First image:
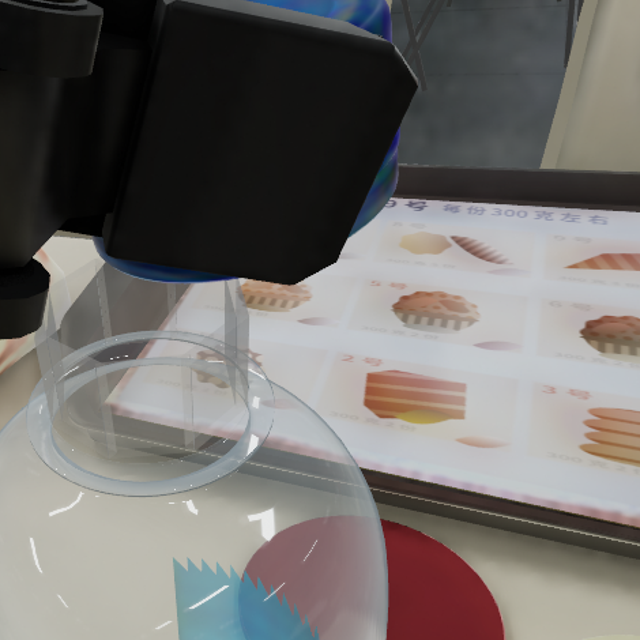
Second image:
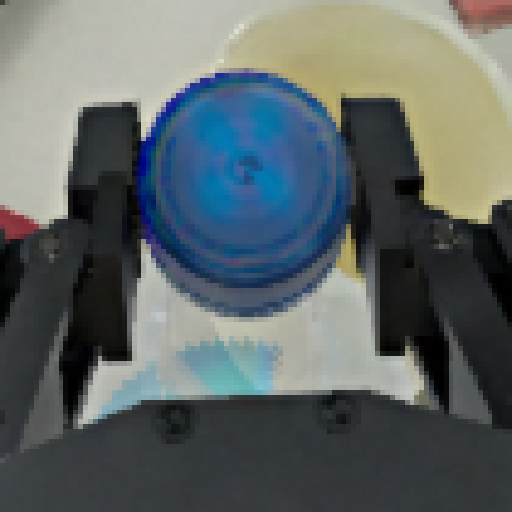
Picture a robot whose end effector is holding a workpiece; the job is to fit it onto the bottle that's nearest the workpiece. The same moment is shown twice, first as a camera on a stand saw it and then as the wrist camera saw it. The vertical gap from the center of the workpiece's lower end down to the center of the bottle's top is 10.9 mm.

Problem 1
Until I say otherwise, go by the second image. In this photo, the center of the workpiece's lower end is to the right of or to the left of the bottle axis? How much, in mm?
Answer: left, 1.0 mm

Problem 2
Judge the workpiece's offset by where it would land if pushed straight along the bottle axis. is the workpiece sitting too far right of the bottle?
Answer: no

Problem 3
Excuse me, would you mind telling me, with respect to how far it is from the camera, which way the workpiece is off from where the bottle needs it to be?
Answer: Too far from the camera
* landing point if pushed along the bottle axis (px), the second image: (242, 242)
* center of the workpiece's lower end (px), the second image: (244, 208)
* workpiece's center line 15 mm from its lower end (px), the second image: (244, 172)
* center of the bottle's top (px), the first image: (137, 304)
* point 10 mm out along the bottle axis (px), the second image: (245, 287)

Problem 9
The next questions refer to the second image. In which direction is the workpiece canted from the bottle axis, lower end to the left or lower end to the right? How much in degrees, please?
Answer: right, 1°
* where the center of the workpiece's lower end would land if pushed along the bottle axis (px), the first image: (235, 291)
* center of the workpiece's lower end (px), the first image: (236, 204)
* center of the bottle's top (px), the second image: (243, 316)
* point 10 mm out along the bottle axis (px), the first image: (130, 227)

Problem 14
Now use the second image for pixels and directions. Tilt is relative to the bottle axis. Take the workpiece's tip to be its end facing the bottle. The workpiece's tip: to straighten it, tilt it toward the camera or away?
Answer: Toward, by 9°.

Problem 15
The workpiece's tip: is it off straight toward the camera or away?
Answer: Away, by 9°.
